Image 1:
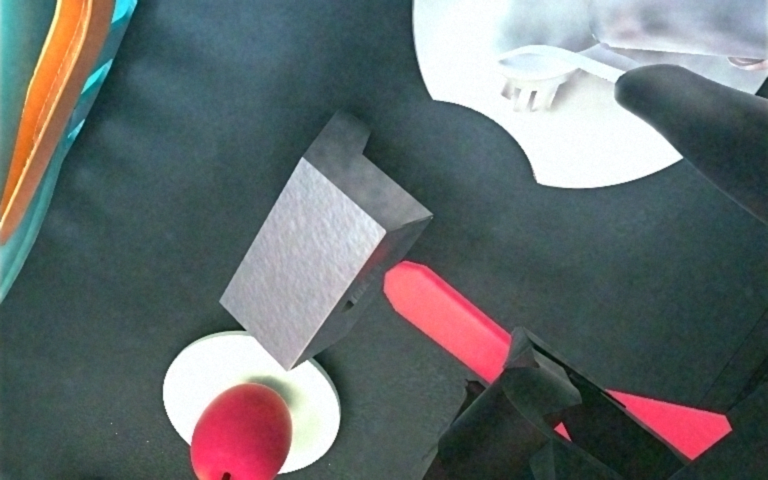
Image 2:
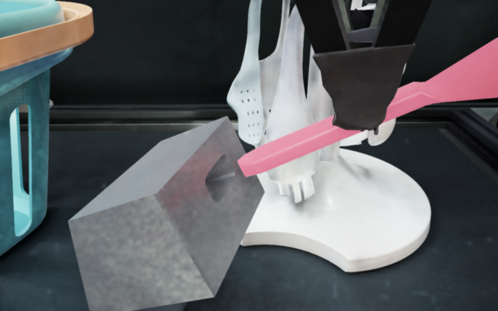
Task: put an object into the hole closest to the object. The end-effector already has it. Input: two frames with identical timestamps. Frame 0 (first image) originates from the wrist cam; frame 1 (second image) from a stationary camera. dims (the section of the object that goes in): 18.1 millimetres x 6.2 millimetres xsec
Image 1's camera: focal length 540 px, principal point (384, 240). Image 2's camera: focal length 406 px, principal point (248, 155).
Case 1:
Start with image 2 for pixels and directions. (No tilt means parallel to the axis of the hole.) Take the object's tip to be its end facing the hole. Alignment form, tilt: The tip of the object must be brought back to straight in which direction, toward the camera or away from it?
The tip must be brought back 2° away from the camera.

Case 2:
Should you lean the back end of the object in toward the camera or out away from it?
toward

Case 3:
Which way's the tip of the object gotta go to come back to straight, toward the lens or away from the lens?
Away

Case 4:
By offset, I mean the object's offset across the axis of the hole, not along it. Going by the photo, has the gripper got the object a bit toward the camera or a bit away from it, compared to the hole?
A bit away from the camera, 11.1 mm.

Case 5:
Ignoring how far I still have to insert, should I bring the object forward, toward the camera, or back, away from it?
I should bring it forward.

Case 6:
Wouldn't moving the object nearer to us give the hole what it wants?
Yes

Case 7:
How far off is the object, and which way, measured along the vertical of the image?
1.8 mm toward the top

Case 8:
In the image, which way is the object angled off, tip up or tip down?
Tip down
